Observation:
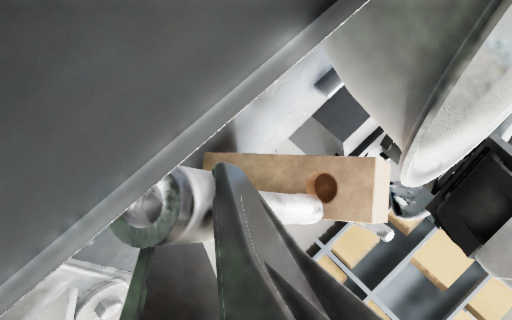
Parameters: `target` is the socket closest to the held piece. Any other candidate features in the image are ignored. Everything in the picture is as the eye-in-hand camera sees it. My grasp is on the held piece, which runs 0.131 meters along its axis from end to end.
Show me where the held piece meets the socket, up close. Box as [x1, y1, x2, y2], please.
[240, 130, 370, 260]
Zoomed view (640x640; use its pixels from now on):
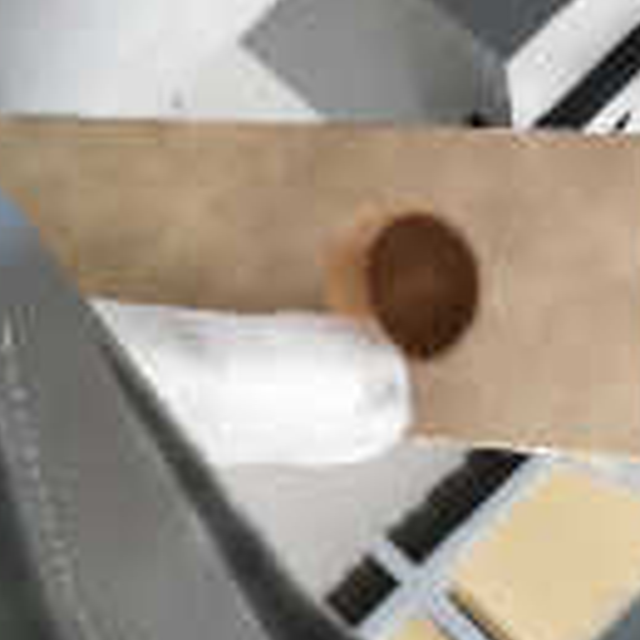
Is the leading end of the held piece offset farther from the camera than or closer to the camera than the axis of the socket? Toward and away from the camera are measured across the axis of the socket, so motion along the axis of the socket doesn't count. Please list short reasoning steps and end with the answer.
Leading end at (341, 386), socket at (397, 280)
Gap along the axis ≈ 2.9 mm
Pushed straight in, it lands at (352, 386)
Its miss has a component of 37.0 px farther from the camera
Scale that way ≈ 10.2 px/mm
Offset = 37.0 / 10.2 = 3.6 mm
Final answer: Farther
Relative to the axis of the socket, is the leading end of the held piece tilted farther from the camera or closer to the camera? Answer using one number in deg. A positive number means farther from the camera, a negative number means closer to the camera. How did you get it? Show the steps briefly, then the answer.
If it were straight, the held piece would be seen about 20° from end-on
It's seen about 15° from end-on
Its back end leans 20 - 15 = 5° closer to the camera, so its leading end points farther from the camera
Final answer: 5
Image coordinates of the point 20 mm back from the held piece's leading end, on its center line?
(280, 383)
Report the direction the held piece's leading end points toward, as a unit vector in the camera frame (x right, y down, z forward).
[0.36, 0.10, 0.93]
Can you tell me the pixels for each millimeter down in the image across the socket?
10.7
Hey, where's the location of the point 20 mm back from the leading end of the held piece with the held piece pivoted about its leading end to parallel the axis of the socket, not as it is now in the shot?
(260, 384)
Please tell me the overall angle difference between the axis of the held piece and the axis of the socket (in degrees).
5
